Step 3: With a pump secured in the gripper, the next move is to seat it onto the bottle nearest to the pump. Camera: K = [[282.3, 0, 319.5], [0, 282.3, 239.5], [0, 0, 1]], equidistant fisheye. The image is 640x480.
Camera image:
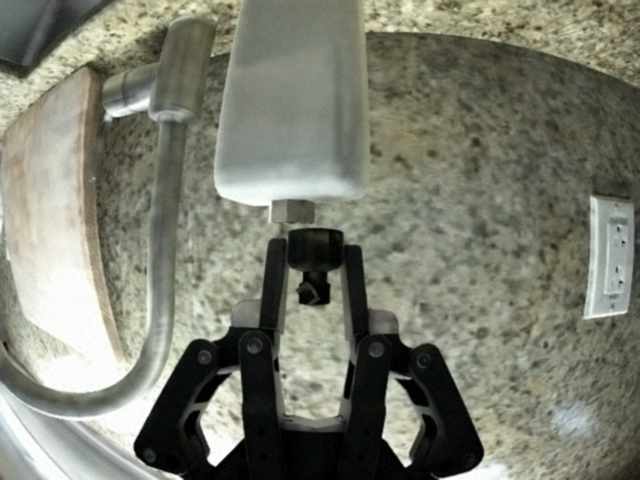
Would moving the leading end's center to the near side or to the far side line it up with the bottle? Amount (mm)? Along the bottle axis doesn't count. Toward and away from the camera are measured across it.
Unclear from this view: probably between 8.0 mm to the near side and 22.0 mm to the far side. A closer look or another angle would help.
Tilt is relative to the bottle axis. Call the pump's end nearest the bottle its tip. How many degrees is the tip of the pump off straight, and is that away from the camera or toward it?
7°, away from the camera
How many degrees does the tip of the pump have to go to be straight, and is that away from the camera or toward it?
7°, toward the camera
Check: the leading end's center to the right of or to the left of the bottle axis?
right
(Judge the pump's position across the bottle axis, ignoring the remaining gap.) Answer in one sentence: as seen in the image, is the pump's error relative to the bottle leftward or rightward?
Its error is rightward.
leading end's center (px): (316,231)
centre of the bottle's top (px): (291,222)
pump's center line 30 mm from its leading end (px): (314,303)
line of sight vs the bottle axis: 88°
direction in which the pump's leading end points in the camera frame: [0.03, -1.00, 0.10]
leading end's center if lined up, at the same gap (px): (290,231)
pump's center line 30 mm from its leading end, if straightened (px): (314,302)
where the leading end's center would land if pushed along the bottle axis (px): (316,223)
